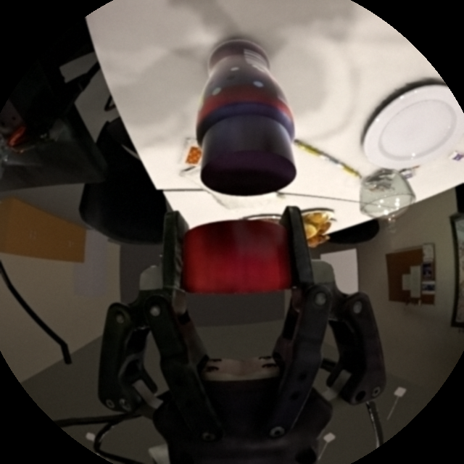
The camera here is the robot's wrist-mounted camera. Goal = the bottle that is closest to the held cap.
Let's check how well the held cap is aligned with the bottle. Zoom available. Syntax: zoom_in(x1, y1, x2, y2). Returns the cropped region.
zoom_in(130, 150, 340, 360)
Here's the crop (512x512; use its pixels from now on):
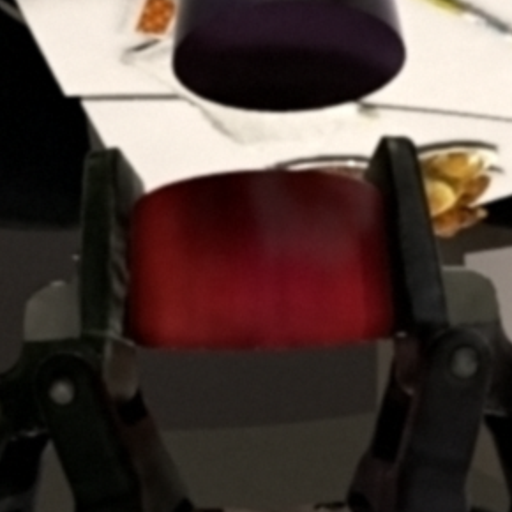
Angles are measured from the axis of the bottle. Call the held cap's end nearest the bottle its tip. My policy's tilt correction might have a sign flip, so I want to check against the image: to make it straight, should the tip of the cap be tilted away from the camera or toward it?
The tip should be tilted toward the camera.
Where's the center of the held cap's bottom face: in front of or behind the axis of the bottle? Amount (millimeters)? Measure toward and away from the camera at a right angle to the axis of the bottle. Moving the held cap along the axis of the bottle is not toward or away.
Behind, 19.6 mm
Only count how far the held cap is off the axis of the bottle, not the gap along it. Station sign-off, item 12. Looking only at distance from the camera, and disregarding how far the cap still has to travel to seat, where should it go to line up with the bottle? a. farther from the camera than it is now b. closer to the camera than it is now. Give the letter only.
b
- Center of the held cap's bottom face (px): x=256, y=212
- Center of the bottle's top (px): x=290, y=70
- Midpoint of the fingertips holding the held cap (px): x=253, y=150
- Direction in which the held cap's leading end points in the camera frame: [-0.03, -0.96, 0.29]
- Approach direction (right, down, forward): [-0.03, -0.98, 0.19]
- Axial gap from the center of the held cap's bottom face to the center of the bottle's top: 22.0 mm
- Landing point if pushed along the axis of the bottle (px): x=253, y=113
